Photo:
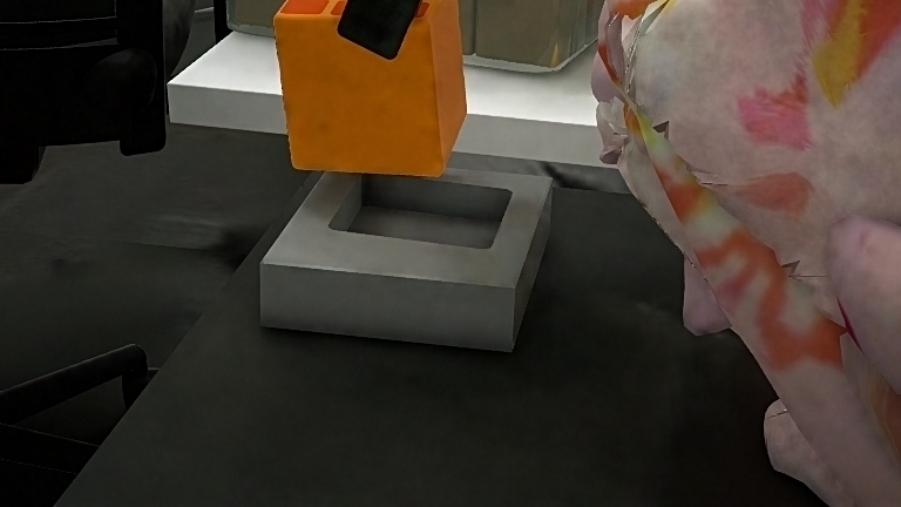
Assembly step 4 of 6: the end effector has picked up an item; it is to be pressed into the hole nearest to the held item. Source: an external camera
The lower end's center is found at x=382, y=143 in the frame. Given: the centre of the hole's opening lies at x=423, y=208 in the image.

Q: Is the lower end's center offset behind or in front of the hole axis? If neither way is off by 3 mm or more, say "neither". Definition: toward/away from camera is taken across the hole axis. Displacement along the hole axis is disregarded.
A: Behind
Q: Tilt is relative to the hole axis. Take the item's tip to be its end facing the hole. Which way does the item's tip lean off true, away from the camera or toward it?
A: Away
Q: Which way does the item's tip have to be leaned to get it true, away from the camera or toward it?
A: Toward
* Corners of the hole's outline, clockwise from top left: x=362, y=172, x=515, y=186, x=490, y=249, x=322, y=233
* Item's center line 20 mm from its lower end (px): x=378, y=91
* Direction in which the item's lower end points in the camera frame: [0.06, 0.89, 0.45]
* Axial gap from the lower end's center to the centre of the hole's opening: 15 mm
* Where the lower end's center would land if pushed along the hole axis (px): x=381, y=182
